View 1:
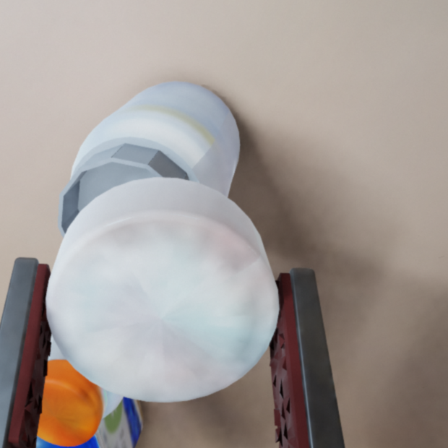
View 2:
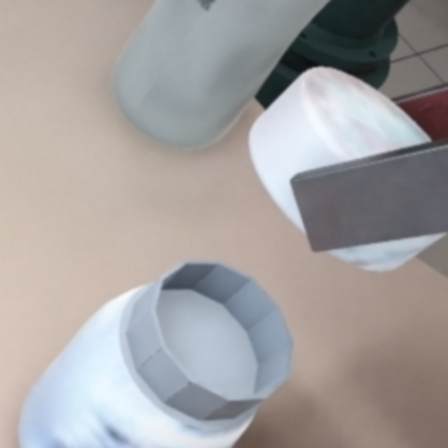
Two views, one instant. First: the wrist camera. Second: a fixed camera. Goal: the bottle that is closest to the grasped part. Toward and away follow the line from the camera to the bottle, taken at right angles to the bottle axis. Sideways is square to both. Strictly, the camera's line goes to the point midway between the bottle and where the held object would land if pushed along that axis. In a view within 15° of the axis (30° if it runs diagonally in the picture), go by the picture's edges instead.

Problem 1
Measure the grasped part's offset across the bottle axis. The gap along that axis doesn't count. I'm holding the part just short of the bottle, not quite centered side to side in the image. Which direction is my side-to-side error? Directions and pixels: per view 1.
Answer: Rightward.
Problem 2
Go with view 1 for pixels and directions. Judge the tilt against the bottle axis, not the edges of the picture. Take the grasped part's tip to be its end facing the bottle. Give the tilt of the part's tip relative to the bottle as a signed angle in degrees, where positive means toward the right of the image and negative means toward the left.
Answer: -12°
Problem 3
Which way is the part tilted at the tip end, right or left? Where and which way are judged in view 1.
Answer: Left
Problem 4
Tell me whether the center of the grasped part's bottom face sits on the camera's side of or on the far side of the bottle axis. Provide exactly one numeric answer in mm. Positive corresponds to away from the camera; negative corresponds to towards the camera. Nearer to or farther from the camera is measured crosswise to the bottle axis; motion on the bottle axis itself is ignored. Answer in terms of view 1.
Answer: -16.4
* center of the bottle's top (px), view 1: (121, 225)
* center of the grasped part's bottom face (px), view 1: (161, 270)
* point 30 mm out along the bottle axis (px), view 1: (92, 267)
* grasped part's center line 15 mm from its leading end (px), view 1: (161, 305)
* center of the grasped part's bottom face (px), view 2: (325, 191)
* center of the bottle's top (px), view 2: (223, 326)
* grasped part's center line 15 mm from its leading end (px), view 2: (371, 153)
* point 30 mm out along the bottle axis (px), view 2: (286, 274)
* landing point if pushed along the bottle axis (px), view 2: (241, 269)
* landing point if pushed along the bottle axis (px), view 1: (188, 210)
